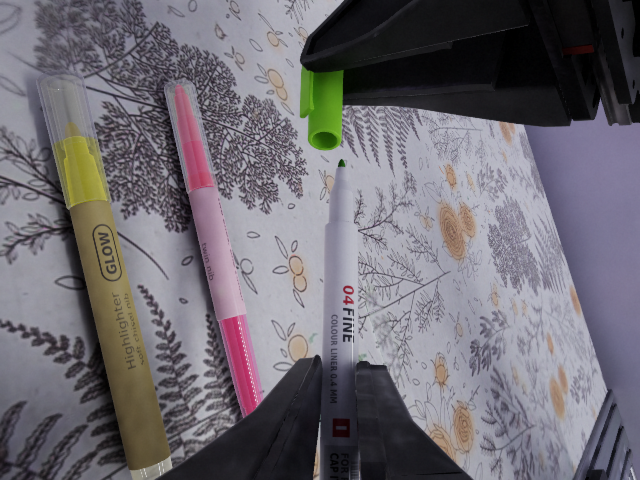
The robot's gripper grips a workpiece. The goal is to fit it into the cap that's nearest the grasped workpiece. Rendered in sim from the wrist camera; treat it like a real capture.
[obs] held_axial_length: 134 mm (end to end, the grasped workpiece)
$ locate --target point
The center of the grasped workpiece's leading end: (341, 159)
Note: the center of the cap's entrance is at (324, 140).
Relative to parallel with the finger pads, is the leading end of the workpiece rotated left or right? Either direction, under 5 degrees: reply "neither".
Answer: neither

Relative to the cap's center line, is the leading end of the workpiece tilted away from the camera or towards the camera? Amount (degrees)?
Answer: 7.2 degrees towards

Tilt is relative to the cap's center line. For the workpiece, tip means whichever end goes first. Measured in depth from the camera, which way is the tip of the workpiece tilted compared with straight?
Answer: Toward the camera

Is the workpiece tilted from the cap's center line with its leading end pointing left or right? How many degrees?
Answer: 0.7 degrees left

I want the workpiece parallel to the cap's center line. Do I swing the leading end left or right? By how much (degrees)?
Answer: 0.7 degrees right
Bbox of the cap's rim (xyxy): [311, 131, 337, 148]
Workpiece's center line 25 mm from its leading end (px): (341, 231)
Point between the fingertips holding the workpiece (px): (336, 358)
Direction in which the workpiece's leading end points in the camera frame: [0.02, -0.93, 0.35]
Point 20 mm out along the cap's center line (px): (322, 191)
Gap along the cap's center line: 7.4 mm
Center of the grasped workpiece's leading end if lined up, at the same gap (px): (323, 158)
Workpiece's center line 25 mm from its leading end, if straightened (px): (340, 226)
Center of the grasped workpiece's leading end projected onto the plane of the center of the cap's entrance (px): (342, 140)
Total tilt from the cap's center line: 7.2 degrees
